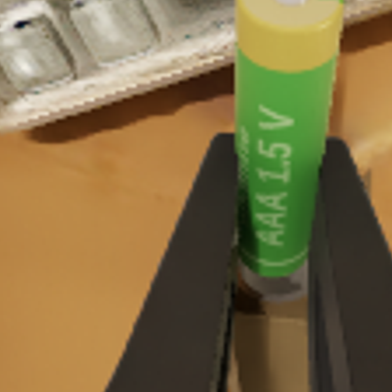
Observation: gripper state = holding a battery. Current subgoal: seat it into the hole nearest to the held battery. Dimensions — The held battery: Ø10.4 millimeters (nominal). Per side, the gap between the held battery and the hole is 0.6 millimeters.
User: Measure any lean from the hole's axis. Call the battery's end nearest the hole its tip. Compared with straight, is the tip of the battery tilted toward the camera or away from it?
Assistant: The tip is tilted 11° away from the camera.
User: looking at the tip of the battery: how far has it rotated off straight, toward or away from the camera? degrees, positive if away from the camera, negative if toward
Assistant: +11°
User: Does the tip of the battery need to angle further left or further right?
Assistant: Further right
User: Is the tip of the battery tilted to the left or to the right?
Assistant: The tip is tilted to the left.
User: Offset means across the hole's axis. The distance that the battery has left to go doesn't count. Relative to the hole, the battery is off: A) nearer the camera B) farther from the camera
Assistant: A
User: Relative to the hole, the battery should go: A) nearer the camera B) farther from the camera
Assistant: B
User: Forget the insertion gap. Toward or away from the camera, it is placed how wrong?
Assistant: Too much toward the camera
